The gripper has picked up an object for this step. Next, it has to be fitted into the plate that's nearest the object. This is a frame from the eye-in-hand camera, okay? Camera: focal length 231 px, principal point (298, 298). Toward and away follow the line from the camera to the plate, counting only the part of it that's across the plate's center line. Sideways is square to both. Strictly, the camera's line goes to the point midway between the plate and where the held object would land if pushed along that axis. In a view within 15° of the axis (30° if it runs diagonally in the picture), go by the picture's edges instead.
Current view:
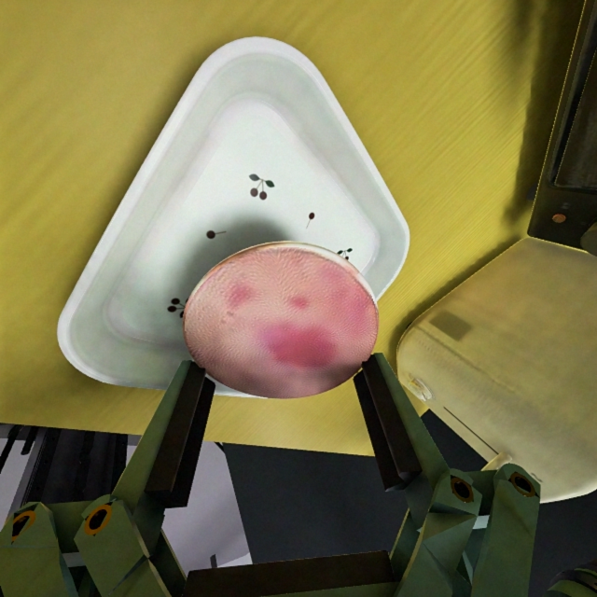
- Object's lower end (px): (285, 334)
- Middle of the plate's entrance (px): (285, 292)
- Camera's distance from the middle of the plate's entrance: 12.5 cm
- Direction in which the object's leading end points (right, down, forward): [-0.07, -0.53, 0.85]
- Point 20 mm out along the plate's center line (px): (303, 312)
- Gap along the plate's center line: 24.6 mm
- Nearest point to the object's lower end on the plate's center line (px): (308, 318)
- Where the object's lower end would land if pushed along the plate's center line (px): (265, 306)
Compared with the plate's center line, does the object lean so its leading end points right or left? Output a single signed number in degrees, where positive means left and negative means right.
-20
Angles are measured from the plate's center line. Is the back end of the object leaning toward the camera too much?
Yes
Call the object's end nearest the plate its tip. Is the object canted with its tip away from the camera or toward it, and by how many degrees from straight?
Tip away from the camera, 15°
